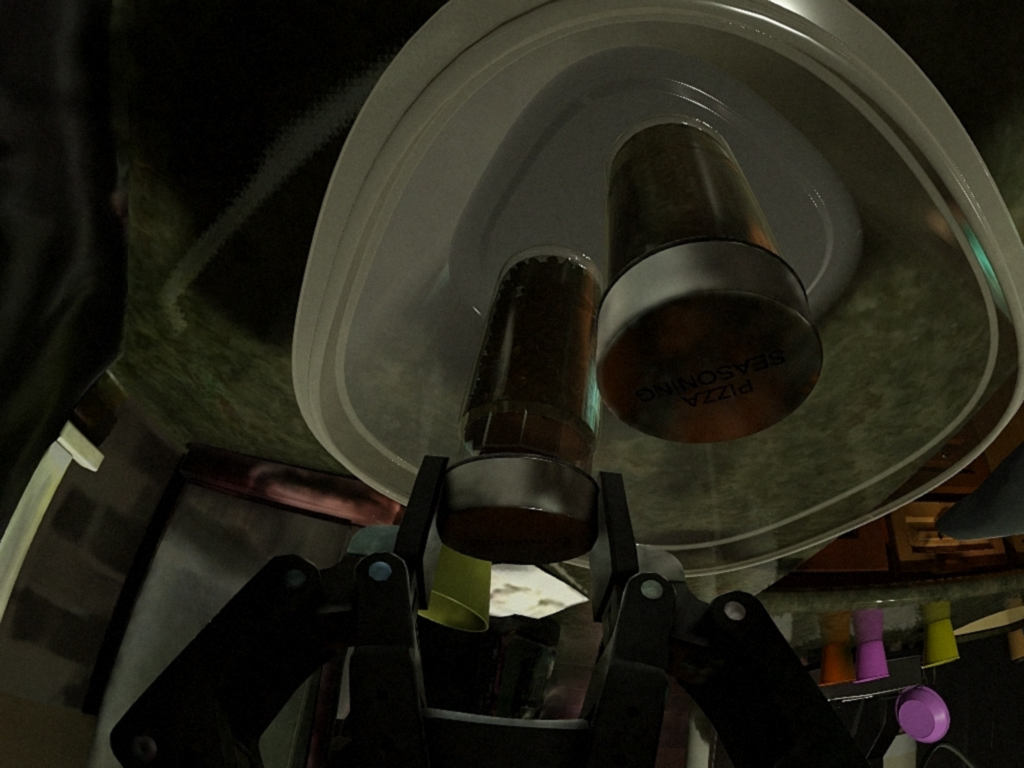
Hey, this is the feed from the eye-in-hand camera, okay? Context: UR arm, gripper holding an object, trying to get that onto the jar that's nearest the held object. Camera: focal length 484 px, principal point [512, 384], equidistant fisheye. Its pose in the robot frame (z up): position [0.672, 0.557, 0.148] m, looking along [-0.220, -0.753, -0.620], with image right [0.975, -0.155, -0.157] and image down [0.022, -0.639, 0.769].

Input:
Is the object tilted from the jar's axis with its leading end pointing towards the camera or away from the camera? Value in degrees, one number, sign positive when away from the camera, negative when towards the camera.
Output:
1
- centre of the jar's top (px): [520, 481]
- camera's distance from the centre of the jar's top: 13.3 cm
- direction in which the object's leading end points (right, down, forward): [0.08, -0.77, 0.63]

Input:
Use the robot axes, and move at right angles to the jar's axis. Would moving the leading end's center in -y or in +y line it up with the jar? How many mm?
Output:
+y, 3.2 mm

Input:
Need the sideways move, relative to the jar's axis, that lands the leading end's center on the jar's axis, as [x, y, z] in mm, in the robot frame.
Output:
[0.7, 3.2, 0.0]

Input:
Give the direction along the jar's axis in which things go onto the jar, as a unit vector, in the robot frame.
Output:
[0.00, 0.00, -1.00]

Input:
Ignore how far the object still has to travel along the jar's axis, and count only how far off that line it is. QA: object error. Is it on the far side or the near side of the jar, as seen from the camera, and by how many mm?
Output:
Far side, 3.3 mm

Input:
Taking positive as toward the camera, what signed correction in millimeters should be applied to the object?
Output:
+3.3 mm
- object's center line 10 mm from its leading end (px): [515, 525]
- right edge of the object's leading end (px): [598, 499]
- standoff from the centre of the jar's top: 2.0 mm

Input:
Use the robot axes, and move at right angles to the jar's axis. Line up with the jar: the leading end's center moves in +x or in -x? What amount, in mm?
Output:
+x, 0.7 mm
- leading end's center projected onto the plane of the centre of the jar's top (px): [519, 486]
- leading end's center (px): [518, 492]
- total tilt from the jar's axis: 5 degrees
